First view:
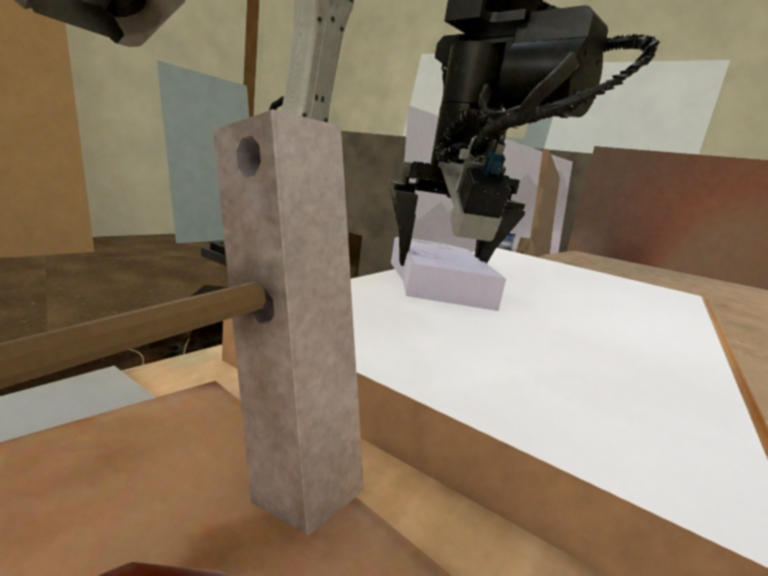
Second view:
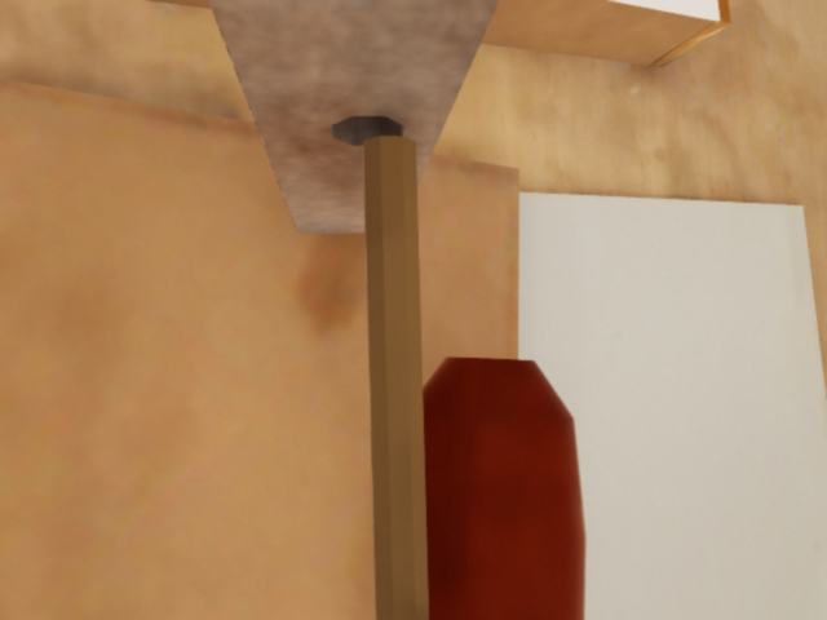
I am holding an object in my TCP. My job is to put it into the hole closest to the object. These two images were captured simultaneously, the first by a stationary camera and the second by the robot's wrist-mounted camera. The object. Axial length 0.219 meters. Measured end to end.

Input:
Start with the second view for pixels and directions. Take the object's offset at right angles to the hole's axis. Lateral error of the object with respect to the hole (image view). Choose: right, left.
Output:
Right

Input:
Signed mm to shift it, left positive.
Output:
3.4 mm

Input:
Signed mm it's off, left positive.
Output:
-3.4 mm

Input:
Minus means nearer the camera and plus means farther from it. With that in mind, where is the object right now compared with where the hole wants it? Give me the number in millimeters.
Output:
-4.1 mm

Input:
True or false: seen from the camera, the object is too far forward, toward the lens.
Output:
True

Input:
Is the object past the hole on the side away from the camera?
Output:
No

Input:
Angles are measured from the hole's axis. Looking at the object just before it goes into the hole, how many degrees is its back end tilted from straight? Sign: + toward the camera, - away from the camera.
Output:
-5°

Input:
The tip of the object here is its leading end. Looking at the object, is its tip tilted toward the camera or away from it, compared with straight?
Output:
toward
